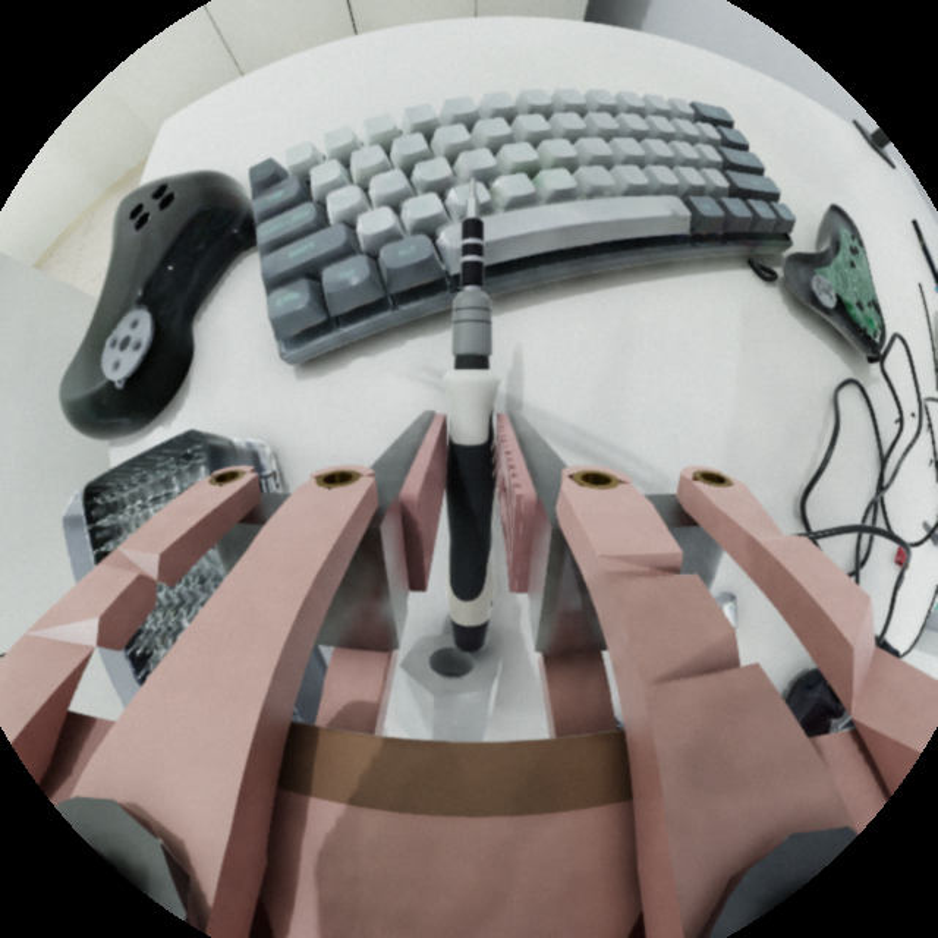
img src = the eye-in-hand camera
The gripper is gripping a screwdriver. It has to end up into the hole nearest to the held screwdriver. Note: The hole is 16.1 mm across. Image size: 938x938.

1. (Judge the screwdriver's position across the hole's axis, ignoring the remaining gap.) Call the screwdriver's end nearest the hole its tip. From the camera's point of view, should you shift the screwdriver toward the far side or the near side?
The near side

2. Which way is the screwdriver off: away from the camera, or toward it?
away

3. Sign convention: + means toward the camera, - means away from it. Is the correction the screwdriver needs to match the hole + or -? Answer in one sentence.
The correction is +.

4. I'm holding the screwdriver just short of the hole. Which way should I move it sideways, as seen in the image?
Left.

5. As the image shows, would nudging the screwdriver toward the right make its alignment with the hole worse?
Yes

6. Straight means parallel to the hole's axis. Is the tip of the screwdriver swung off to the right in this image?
Yes.
